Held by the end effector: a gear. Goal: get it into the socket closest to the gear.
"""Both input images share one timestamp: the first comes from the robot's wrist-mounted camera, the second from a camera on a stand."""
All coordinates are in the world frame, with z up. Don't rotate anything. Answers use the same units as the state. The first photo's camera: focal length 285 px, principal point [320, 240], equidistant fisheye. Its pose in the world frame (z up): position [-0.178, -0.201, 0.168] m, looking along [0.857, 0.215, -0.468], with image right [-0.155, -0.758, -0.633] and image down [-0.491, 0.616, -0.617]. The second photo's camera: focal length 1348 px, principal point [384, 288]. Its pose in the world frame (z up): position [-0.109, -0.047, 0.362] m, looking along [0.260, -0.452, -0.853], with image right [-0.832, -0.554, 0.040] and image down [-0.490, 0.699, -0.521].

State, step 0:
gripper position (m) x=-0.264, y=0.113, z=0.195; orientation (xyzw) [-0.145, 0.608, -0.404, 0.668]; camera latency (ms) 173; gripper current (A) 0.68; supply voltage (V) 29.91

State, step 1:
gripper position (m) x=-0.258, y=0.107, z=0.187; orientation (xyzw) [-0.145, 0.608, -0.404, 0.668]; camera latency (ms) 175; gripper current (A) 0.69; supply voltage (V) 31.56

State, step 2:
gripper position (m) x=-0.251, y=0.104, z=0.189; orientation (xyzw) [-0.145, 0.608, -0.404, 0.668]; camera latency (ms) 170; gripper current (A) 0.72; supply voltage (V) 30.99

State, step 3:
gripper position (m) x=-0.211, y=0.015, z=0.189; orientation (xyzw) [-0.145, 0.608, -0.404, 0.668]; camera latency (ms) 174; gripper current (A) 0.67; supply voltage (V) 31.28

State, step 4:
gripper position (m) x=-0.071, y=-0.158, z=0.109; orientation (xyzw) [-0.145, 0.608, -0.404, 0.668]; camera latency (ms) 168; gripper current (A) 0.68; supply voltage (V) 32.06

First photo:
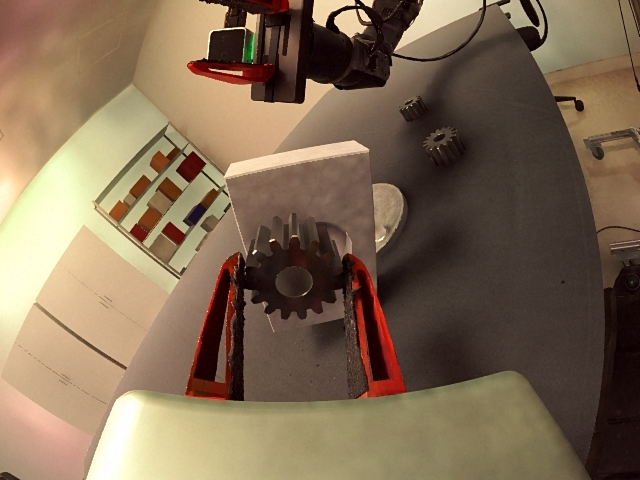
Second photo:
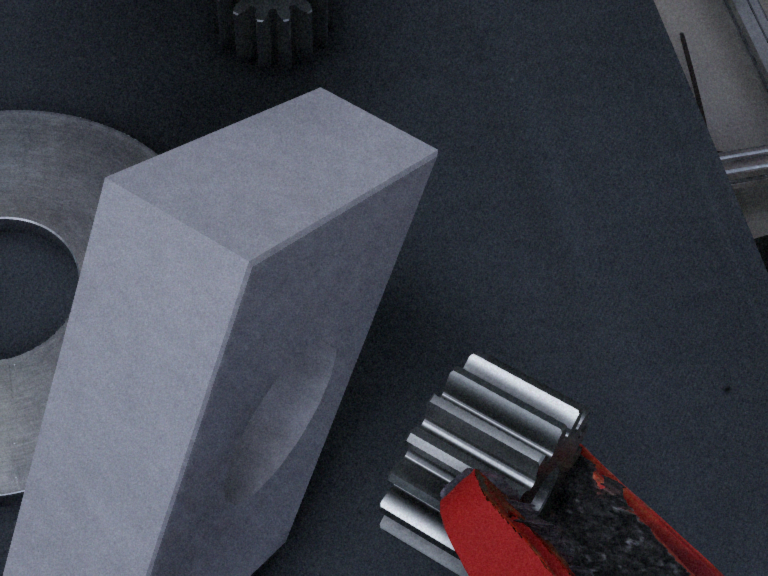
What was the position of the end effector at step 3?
x=-0.211, y=0.015, z=0.189

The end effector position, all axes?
x=-0.071, y=-0.158, z=0.109

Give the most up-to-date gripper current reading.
0.68 A

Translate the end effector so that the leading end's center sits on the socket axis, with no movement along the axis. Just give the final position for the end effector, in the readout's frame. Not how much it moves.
x=-0.071, y=-0.156, z=0.077

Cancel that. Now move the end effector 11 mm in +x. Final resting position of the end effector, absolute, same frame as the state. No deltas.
x=-0.060, y=-0.158, z=0.109
